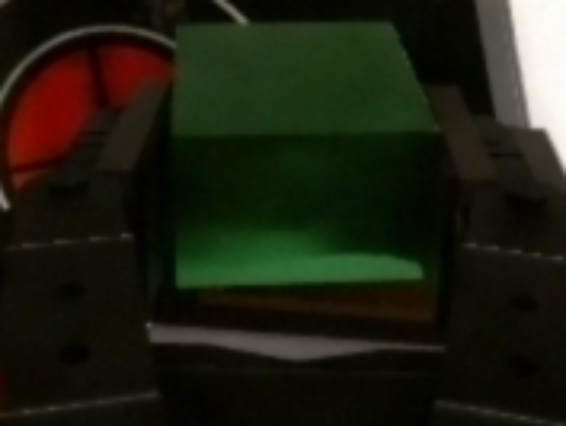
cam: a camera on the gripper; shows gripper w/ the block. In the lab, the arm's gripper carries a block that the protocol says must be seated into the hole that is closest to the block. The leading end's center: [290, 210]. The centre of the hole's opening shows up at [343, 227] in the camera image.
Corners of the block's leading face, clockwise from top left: [180, 153], [381, 148], [424, 279], [175, 288]
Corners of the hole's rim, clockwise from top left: [235, 158], [443, 175], [478, 313], [216, 293]
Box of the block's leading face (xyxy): [175, 148, 424, 288]
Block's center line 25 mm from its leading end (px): [294, 76]
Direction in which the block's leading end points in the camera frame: [-0.02, 0.91, 0.42]
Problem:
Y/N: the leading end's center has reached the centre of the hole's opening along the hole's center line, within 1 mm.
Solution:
No
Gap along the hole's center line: 4.9 mm
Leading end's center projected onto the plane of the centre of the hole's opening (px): [288, 235]
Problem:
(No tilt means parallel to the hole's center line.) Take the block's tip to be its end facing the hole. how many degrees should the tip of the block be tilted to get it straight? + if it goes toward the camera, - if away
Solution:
+2.0°
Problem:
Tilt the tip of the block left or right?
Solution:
Left
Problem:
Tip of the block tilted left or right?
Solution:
Right
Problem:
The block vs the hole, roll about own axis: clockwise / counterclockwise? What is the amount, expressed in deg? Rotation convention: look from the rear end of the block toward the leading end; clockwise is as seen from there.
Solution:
Counterclockwise, 6.1°
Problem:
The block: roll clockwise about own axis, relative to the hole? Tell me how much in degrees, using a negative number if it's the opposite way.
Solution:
-6.1
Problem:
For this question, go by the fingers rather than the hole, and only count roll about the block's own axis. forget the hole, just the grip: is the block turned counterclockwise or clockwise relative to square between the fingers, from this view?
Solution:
counterclockwise
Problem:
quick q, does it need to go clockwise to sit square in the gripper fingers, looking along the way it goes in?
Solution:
yes
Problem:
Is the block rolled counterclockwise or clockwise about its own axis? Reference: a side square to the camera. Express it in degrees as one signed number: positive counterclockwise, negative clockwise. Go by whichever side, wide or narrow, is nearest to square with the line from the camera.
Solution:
5.9
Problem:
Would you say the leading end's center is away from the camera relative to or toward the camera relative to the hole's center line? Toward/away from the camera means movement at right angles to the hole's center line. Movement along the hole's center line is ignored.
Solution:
Toward
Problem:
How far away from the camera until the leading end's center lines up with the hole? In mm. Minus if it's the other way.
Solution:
4.1
